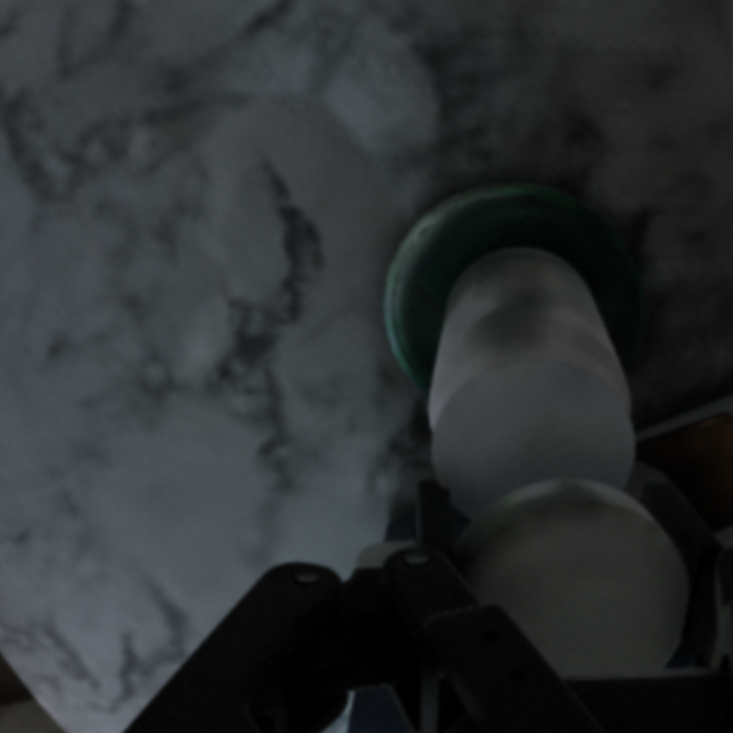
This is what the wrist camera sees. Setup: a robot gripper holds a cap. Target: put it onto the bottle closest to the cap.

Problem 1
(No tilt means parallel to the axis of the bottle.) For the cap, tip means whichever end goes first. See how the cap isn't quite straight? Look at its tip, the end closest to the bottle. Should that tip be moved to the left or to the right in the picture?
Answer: Right

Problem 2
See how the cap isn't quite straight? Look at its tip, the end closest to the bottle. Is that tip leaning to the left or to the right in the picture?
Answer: Left

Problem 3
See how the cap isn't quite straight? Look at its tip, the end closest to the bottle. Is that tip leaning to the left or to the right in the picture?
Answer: Left

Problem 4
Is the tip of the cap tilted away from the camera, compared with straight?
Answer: Yes

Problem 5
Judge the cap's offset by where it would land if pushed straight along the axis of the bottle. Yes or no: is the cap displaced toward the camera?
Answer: No

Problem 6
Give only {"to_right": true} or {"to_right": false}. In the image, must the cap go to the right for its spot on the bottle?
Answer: {"to_right": false}

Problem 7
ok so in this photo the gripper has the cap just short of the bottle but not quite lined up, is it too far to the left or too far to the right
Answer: too far to the right

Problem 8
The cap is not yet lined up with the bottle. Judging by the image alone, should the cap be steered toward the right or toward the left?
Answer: Toward the left
